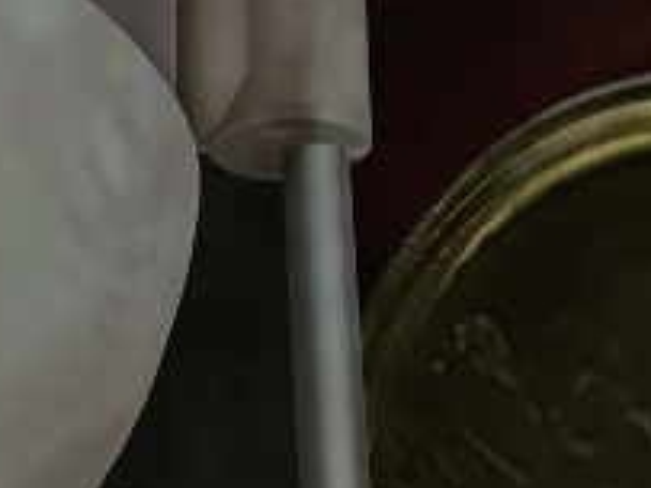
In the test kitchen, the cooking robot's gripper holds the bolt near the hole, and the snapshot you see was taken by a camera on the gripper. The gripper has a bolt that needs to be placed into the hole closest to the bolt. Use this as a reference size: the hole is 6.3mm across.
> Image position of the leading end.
[314, 148]

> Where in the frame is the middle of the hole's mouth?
[289, 152]

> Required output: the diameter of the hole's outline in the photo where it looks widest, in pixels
71 px

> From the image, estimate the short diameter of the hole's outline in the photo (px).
27 px

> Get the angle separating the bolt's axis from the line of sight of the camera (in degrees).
71°

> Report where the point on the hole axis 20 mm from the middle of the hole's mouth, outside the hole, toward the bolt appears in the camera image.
[298, 366]

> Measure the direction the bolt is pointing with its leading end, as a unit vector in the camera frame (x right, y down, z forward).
[-0.07, -0.98, 0.21]

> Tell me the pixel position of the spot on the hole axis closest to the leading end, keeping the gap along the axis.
[289, 161]

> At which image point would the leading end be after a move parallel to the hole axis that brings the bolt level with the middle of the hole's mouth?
[314, 139]

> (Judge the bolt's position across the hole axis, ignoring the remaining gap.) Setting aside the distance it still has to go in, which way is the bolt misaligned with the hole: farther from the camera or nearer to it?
Nearer

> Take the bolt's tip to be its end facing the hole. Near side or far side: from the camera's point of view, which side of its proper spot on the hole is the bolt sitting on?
Near side

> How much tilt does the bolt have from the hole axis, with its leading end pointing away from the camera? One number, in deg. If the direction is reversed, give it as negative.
-4

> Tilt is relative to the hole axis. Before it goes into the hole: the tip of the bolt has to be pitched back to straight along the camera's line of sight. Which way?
Away from the lens
